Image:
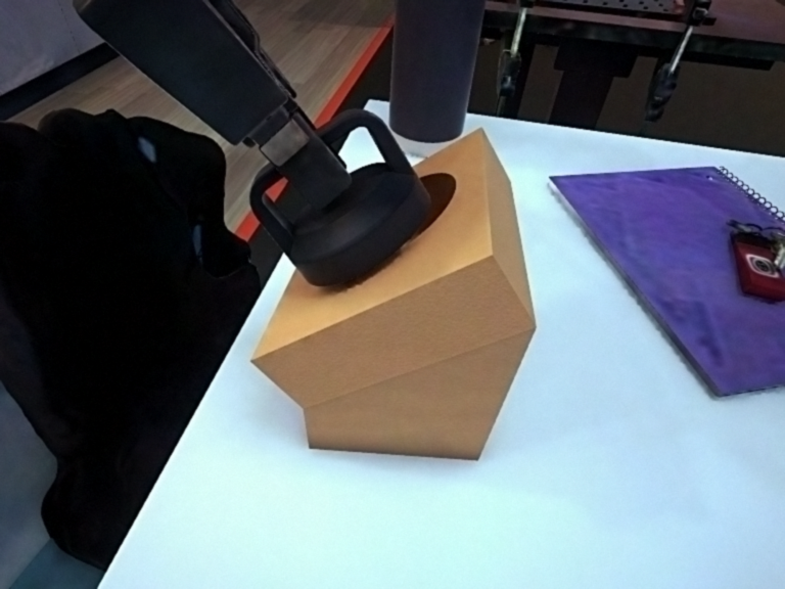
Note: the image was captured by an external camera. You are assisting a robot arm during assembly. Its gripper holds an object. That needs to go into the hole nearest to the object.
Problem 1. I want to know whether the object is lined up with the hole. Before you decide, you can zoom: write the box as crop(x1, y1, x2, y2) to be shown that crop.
crop(260, 120, 530, 390)
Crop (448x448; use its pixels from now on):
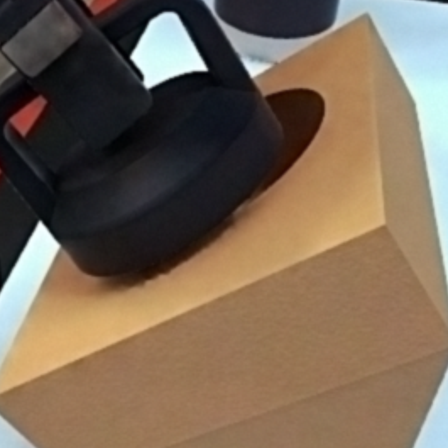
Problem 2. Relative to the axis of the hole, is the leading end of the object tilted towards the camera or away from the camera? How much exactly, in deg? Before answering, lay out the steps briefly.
If it were straight, the object would be seen about 70° from end-on
It's seen about 68° from end-on
Its tail end leans 70 - 68 = 2° towards the camera, so its leading end points away from the camera
=> Away, 2°
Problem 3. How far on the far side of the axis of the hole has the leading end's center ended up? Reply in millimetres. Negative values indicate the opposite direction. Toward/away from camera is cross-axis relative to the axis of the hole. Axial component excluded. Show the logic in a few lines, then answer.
Leading end at [175, 191], hole at [219, 164]
Gap along the axis ≈ 4.5 mm
Pushed straight in, it lands at [183, 202]
Its miss has a component of 8.9 px towards the camera
Scale that way ≈ 1.14 px/mm
Offset = 8.9 / 1.14 = 7.8 mm
=> -7.8
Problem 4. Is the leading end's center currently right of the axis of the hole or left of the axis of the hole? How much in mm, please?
Left, 16.1 mm
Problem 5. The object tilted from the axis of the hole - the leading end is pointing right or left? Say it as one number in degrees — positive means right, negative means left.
-2
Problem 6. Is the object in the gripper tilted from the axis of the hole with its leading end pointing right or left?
Left
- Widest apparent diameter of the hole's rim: 243 px
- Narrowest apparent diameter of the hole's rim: 86 px
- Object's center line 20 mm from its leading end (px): [138, 139]
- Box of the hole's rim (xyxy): [123, 88, 325, 247]
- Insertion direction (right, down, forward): [0.55, 0.69, 0.47]
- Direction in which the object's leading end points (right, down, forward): [0.51, 0.70, 0.49]
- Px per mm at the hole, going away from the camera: 1.1
